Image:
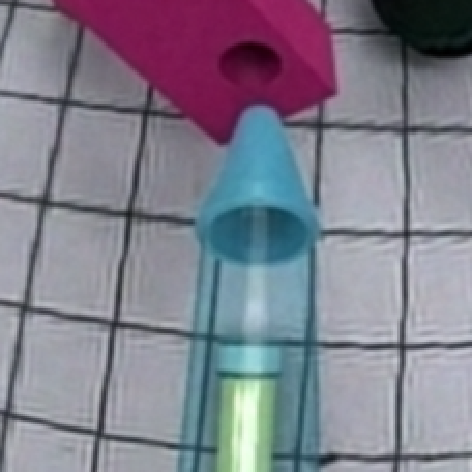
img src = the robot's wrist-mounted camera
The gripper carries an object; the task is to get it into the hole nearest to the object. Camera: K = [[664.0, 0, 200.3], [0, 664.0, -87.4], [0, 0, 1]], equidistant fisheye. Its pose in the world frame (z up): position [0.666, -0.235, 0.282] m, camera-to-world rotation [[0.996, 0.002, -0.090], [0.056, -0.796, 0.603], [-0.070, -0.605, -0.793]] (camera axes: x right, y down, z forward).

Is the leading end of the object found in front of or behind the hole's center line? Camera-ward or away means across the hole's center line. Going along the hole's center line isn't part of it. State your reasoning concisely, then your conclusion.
Leading end at [259, 116], hole at [250, 65]
Gap along the axis ≈ 19.4 mm
Pushed straight in, it lands at [260, 72]
Its miss has a component of 7.3 px away from the viewer
Scale that way ≈ 2.12 px/mm
Offset = 7.3 / 2.12 = 3.4 mm
=> behind

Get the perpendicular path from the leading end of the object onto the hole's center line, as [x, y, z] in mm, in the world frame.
[-3.4, 1.2, 3.2]

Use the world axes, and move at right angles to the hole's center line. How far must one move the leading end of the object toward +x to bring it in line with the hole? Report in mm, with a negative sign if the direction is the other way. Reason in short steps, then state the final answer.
Move to the right ≈ -3.4 mm, along [1.00, 0.00, -0.01]
Move away from the viewer ≈ -3.4 mm, along [-0.01, -0.36, -0.93]
x: -3.4 × 1.0 + -3.4 × -0.01 = -3.4 mm
=> -3.4

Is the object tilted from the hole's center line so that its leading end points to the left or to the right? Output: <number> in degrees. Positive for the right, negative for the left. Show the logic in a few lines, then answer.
Leading end at [259, 116]
50 mm back along its center line: [257, 248]
If it were straight, that would be at [256, 256]
The difference has a component of 0.4 px to the right
At about 3.88 px/mm, that's 0.4 / 3.88 = 0.1 mm
Its rear end leans asin(0.1 / 50) = 0° that way
=> 0

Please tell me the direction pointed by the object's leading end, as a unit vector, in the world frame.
[0.00, 0.90, -0.44]

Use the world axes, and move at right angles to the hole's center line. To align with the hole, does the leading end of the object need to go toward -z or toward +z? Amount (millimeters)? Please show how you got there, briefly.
Move to the right ≈ -3.4 mm, along [1.00, 0.00, -0.01]
Move away from the viewer ≈ -3.4 mm, along [-0.01, -0.36, -0.93]
z: -3.4 × -0.01 + -3.4 × -0.93 = 3.2 mm
=> +z, 3.2 mm

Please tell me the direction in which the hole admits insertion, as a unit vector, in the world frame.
[0.00, 0.93, -0.36]

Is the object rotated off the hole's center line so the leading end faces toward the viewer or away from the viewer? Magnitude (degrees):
away, 5 degrees

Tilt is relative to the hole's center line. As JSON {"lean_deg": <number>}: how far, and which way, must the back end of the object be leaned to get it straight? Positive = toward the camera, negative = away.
{"lean_deg": -5}

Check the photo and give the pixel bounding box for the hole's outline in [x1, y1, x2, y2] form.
[218, 42, 282, 87]

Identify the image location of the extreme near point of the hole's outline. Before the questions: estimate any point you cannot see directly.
[250, 42]

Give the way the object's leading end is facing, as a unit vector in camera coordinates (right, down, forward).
[0.08, -0.44, 0.89]

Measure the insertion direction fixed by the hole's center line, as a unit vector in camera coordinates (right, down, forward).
[0.08, -0.52, 0.85]

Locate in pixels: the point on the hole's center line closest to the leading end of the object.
[248, 109]
